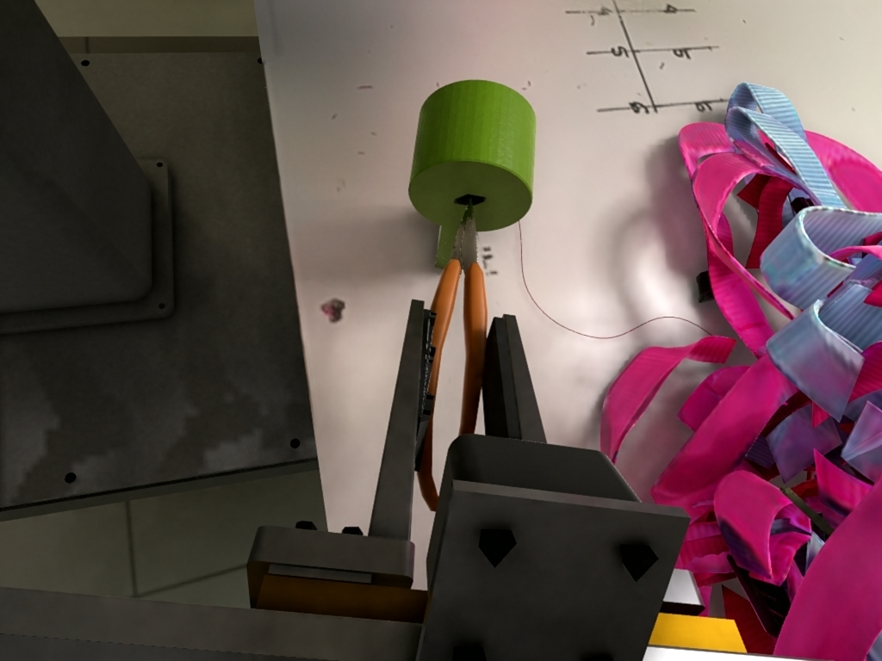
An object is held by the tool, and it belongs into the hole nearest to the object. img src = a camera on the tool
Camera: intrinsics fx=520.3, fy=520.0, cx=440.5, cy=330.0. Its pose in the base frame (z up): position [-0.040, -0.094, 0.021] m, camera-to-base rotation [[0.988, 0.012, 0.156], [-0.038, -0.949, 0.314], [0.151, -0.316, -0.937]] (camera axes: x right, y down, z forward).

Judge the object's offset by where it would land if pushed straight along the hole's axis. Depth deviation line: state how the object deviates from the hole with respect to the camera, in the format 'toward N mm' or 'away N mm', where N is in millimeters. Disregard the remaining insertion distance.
toward 3 mm
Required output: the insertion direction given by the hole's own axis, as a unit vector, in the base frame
[0.14, 0.99, 0.00]
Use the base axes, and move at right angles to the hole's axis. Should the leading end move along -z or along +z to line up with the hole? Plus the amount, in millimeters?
-z, 3 mm
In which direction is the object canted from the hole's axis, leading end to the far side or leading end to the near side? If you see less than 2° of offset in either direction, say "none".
none
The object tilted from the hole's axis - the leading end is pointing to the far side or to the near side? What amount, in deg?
near side, 1°
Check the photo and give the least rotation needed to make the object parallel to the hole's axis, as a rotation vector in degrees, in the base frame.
[-1, 0, 0]
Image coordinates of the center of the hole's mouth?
[469, 200]
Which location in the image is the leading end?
[470, 197]
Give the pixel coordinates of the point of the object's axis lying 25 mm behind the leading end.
[464, 260]
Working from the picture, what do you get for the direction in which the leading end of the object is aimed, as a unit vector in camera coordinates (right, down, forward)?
[0.11, -0.94, 0.32]
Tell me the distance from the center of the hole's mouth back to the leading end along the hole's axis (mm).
1 mm
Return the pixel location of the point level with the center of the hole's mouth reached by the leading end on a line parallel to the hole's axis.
[470, 195]
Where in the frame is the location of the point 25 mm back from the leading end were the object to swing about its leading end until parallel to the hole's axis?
[464, 260]
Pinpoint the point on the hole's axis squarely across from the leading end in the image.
[469, 202]
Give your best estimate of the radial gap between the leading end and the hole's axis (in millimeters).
3 mm
